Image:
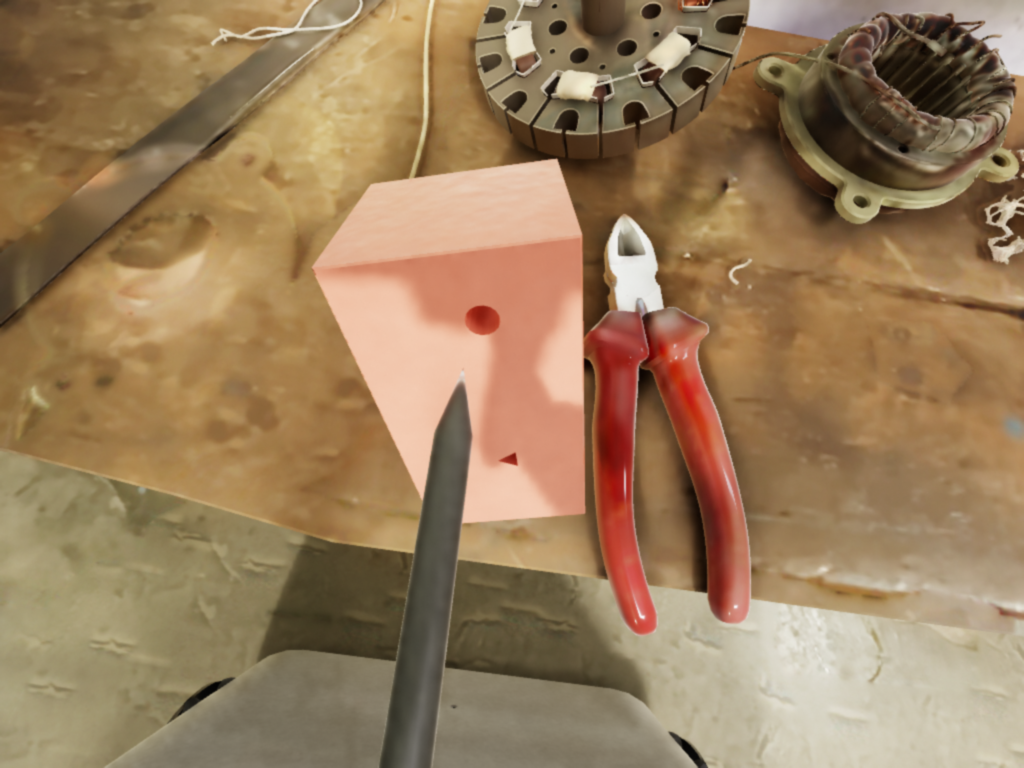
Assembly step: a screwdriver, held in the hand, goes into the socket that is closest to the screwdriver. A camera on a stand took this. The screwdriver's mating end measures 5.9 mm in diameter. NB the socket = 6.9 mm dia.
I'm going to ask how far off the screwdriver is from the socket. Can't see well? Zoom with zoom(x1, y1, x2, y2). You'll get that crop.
zoom(340, 270, 700, 630)
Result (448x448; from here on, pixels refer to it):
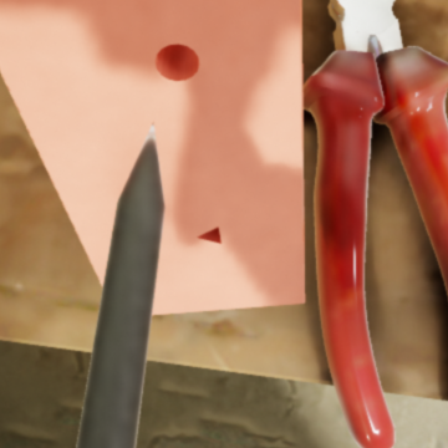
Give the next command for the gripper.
Swing the screwdriver's back end 2° right and 21° toward the camera, pivoting on its leading end. Move the screwdriver 3 mm right and 1 mm away from the camera. Then push it straight in.
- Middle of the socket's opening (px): (177, 63)
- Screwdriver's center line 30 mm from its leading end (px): (119, 363)
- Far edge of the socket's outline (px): (175, 81)
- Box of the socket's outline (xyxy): [155, 44, 199, 80]
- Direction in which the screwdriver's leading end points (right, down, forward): [0.07, -0.89, 0.45]
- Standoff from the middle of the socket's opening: 15 mm
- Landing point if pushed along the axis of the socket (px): (160, 56)
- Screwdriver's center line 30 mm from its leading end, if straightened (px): (130, 331)
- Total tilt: 22°
